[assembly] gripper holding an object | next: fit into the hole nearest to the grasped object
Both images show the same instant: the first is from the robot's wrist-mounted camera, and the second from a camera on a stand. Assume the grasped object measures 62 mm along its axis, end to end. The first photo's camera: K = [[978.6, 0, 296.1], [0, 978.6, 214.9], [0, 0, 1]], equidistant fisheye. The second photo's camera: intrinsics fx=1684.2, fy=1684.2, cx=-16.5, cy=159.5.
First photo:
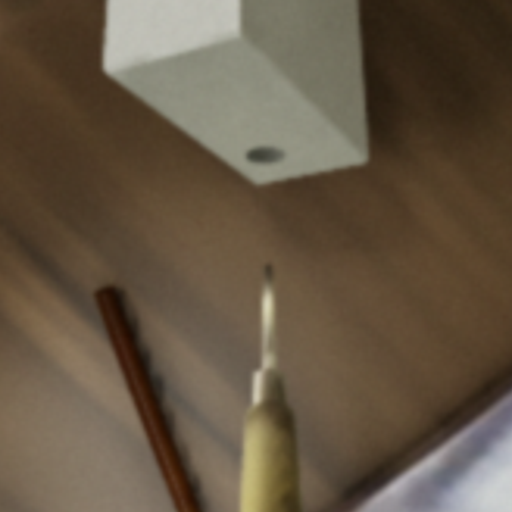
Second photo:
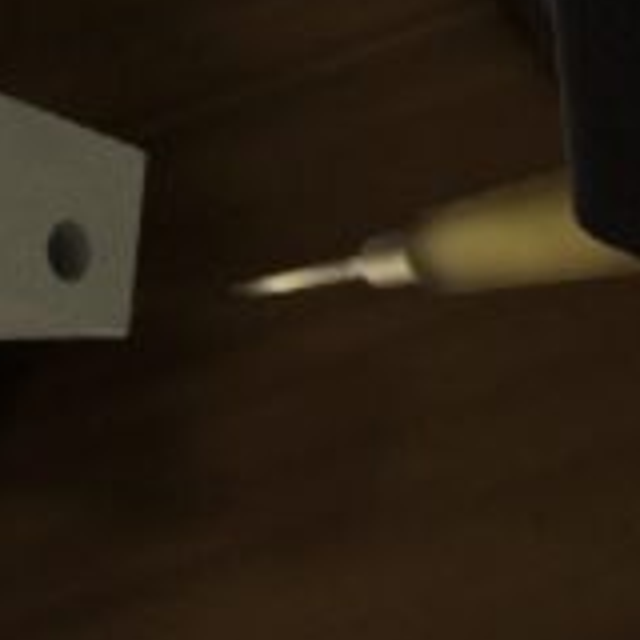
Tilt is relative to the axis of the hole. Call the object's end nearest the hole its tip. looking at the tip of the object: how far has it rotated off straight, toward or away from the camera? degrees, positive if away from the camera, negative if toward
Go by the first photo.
+11.1°
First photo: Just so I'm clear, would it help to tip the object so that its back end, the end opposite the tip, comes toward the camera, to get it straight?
No
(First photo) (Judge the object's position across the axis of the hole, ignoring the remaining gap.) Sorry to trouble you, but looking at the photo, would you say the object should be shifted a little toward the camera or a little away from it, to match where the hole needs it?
toward
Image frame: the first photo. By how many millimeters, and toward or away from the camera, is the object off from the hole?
6.9 mm away from the camera.
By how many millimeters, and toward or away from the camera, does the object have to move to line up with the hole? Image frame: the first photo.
6.9 mm toward the camera.
